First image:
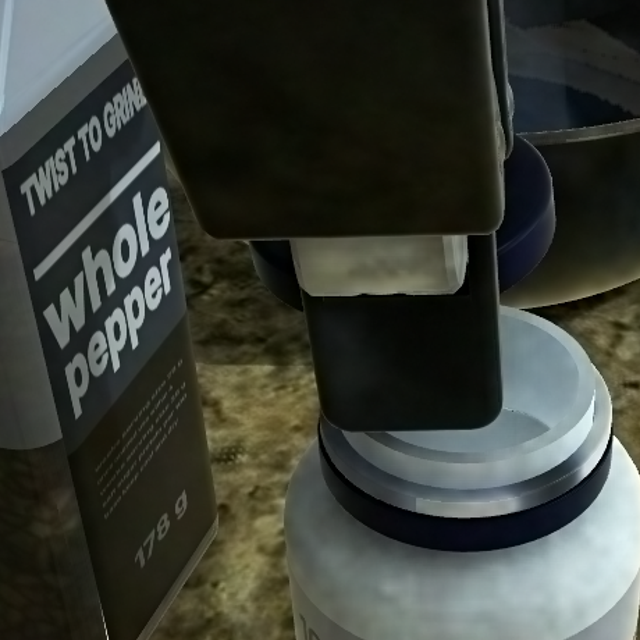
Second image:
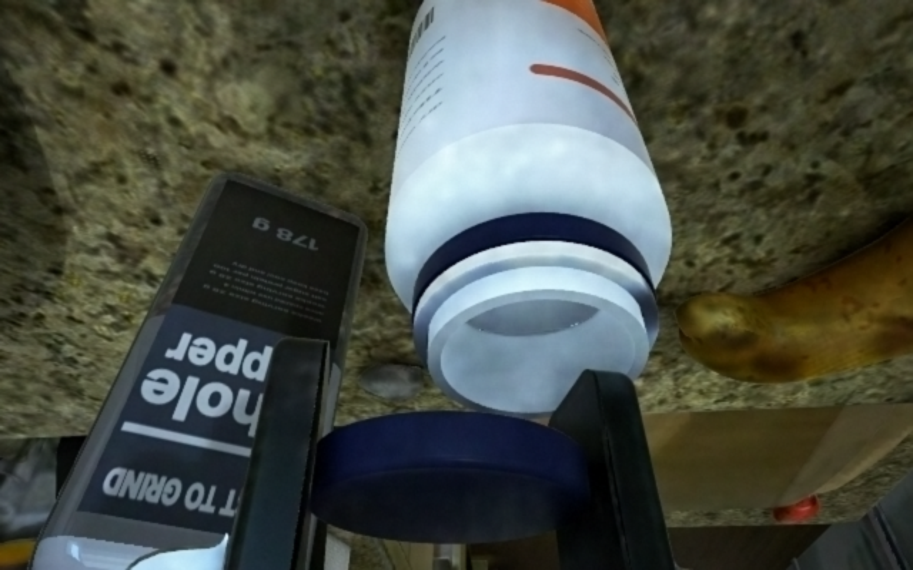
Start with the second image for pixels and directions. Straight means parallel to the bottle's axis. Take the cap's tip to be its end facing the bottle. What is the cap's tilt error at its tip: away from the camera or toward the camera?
The tip is off by 6.8° toward the camera.

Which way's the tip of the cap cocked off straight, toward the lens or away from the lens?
Toward

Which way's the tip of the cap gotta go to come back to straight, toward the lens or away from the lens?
Away

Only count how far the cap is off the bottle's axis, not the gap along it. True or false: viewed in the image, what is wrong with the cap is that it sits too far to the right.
False

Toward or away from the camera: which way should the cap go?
Toward the camera

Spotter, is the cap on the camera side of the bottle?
No

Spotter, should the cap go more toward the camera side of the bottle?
Yes
